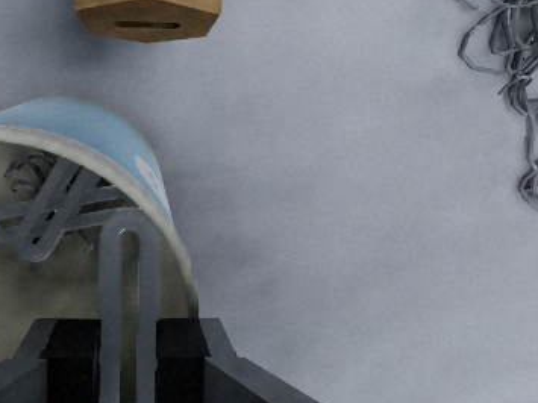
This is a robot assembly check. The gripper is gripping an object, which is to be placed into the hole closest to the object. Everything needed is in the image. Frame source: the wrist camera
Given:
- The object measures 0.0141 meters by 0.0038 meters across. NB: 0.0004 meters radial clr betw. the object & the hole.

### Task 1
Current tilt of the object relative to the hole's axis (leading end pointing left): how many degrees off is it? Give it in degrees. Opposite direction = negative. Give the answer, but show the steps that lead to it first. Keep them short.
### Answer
Leading end at (131, 207)
30 mm back along its center line: (128, 340)
If it were straight, that would be at (128, 339)
The difference has a component of 0.6 px right
At about 4.4 px/mm, that's 0.6 / 4.4 = 0.1 mm
Its tail end leans asin(0.1 / 30) = 0° that way
Answer: 0

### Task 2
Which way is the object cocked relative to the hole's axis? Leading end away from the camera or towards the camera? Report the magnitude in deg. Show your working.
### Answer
Leading end at (131, 207)
30 mm back along its center line: (128, 340)
If it were straight, that would be at (128, 339)
The difference has a component of 0.8 px towards the camera
At about 2.6 px/mm, that's 0.8 / 2.6 = 0.3 mm
Its tail end leans asin(0.3 / 30) = 1° that way, so its leading end points away from the camera
Answer: away, 1 degree

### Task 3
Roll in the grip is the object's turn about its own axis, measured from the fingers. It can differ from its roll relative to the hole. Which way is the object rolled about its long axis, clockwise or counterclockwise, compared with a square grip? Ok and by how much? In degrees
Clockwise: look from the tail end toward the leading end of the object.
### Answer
counterclockwise, 11 degrees

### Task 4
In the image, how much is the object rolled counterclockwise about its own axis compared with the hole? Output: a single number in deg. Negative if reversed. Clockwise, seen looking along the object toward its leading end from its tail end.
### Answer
10
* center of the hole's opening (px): (147, 24)
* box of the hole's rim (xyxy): [114, 21, 180, 28]
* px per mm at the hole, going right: 4.4
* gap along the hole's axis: 41.7 mm
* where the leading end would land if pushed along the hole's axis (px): (135, 25)
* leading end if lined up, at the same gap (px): (142, 208)
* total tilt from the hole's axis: 1 degree
